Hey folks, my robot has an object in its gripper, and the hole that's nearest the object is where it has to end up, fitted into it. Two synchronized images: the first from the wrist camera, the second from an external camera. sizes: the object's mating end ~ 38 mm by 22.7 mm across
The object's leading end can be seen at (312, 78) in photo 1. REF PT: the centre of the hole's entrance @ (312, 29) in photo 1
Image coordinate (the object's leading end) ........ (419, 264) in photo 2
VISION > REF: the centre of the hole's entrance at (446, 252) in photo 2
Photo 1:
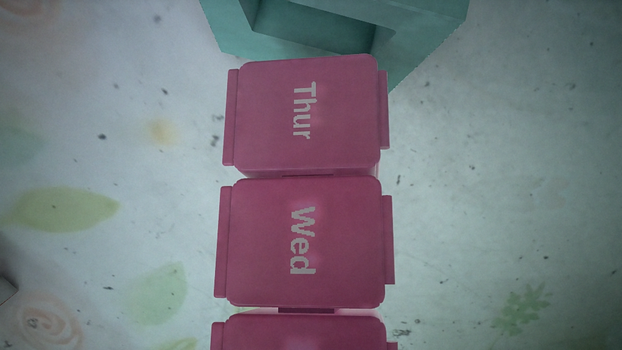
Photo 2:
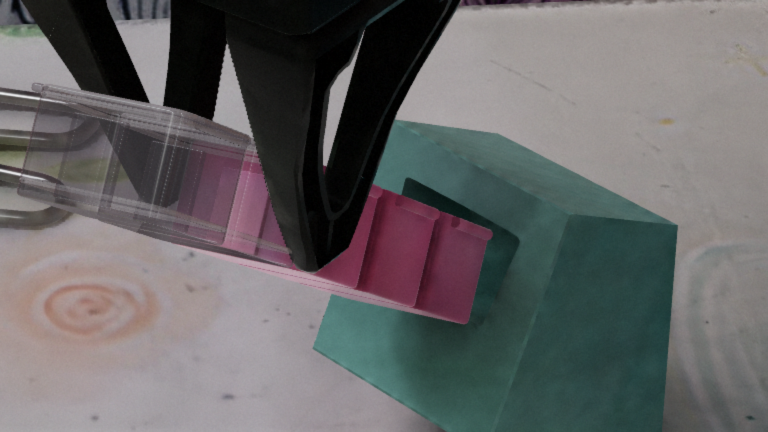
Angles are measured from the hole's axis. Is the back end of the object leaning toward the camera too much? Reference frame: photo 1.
Yes
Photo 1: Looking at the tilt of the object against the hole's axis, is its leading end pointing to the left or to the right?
left
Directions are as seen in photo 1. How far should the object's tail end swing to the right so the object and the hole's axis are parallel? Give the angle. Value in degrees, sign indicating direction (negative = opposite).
-12
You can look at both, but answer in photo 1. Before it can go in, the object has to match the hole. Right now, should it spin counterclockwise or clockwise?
clockwise
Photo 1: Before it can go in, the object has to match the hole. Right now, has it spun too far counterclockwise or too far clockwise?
counterclockwise
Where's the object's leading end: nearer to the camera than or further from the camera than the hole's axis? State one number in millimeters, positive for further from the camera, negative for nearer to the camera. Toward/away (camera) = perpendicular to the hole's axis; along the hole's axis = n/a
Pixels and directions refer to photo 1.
2.7
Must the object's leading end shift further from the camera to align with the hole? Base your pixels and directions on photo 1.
no
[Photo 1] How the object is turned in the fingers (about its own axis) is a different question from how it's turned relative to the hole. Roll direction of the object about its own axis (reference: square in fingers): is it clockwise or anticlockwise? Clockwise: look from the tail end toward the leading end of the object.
anticlockwise
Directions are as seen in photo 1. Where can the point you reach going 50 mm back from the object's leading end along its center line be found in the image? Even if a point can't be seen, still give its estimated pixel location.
(311, 275)
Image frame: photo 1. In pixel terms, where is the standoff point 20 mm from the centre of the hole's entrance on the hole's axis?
(294, 104)
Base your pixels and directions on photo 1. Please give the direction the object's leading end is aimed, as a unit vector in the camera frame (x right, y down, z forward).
[0.01, -0.97, 0.25]
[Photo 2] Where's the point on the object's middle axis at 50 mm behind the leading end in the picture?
(322, 230)
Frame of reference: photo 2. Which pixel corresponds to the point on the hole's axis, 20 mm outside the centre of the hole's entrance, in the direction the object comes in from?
(390, 247)
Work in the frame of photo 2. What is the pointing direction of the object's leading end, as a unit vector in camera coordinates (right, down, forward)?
[0.43, 0.16, 0.89]
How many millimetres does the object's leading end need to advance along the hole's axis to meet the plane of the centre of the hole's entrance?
11.6 mm
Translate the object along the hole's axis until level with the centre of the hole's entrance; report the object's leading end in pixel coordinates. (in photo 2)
(451, 267)
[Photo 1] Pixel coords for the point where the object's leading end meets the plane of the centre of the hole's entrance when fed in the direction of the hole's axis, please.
(322, 36)
